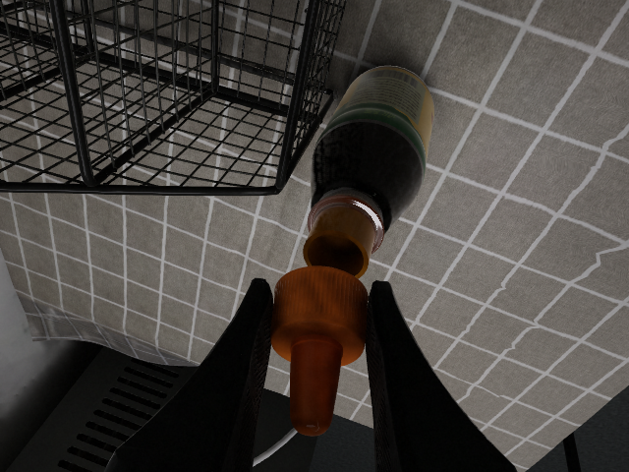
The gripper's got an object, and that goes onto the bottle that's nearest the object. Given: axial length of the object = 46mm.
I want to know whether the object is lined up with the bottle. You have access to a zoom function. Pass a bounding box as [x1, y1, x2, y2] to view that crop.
[170, 162, 480, 472]
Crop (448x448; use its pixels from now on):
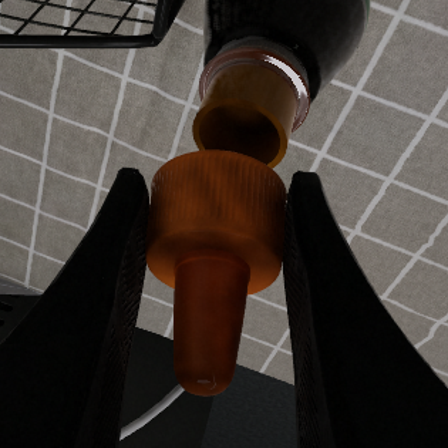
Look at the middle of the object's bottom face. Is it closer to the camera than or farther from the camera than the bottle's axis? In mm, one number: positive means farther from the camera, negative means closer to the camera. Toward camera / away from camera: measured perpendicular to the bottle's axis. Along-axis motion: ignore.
0
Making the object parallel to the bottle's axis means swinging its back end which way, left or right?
Left
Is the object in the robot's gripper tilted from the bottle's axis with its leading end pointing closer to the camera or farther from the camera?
Closer
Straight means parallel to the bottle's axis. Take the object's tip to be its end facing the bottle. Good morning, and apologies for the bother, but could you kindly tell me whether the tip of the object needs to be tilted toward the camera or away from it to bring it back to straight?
Away
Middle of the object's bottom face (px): x=218, y=192
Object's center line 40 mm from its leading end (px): x=203, y=360
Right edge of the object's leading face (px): x=284, y=204
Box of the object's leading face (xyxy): [151, 148, 286, 229]
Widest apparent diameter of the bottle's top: 97 px
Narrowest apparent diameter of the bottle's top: 72 px
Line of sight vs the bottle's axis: 42°
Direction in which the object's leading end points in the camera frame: [0.08, -0.72, 0.69]
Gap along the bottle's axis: 20 mm
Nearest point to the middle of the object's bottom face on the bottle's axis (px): x=219, y=191
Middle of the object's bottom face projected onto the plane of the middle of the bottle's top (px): x=237, y=138
